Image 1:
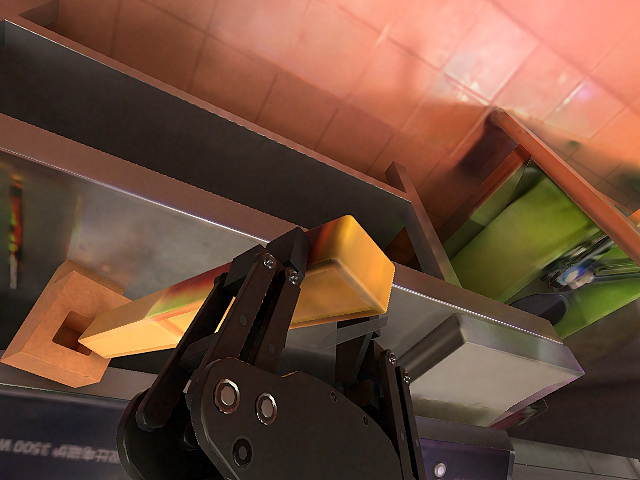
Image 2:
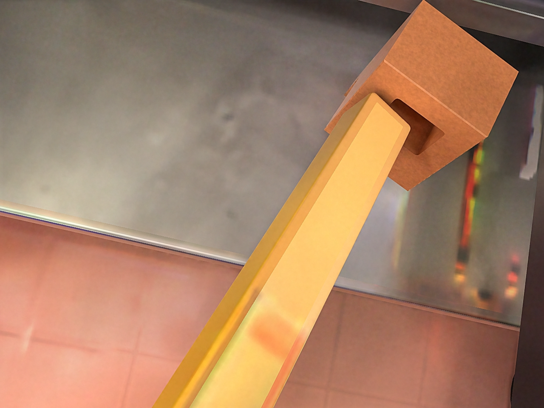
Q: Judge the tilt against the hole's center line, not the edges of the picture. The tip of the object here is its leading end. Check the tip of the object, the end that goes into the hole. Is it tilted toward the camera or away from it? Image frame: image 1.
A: Away from it

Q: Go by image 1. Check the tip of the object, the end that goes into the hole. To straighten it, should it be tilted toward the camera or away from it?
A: Toward the camera

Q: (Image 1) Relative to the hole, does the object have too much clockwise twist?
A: Yes.

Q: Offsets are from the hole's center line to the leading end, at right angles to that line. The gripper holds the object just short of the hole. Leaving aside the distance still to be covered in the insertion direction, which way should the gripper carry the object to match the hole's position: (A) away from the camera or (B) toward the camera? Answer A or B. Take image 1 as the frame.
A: B

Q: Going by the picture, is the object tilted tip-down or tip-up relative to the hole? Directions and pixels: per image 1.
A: tip-up

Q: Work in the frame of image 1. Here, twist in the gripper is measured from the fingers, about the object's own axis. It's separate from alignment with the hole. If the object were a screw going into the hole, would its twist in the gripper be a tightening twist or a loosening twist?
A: It would be a tightening twist of 3 degrees.

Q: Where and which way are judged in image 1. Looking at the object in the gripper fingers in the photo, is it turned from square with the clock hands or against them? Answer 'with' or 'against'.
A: with

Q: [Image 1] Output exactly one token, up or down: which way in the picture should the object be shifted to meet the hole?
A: up
